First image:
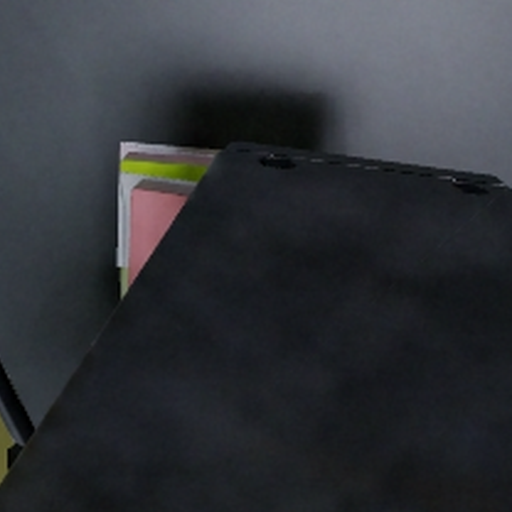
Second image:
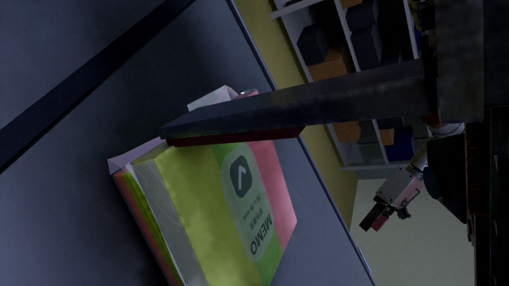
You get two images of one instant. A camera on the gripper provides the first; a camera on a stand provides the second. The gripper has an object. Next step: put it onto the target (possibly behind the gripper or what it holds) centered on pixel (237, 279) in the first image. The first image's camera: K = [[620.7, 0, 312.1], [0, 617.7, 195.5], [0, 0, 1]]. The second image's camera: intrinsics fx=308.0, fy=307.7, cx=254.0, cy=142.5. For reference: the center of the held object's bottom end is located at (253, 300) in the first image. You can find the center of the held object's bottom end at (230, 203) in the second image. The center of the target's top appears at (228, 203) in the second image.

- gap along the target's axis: 6.5 mm
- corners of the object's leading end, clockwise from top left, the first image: (121, 168), (410, 209), (368, 416), (116, 380)
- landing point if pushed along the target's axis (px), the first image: (254, 290)
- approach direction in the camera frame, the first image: [-0.05, -0.37, 0.93]

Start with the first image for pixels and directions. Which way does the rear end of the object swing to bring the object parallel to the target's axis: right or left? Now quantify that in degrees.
right, 6°

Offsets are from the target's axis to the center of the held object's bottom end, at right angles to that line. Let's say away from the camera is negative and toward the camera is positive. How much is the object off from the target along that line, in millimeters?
-4.0 mm

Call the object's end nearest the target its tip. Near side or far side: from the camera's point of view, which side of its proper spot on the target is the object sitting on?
Far side
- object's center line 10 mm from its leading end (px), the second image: (250, 202)

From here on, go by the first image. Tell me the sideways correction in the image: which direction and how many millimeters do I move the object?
Left, 5.9 mm

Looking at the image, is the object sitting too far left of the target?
No
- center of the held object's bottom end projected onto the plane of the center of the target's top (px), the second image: (219, 202)
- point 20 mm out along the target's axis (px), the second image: (265, 203)
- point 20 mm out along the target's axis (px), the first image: (233, 311)

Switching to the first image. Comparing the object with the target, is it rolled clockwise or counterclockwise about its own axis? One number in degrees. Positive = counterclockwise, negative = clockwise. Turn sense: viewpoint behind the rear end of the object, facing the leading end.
-2

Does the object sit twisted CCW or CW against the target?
It sits twisted 2° CW.

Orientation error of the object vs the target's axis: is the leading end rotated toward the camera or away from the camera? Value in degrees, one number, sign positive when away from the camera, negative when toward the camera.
0
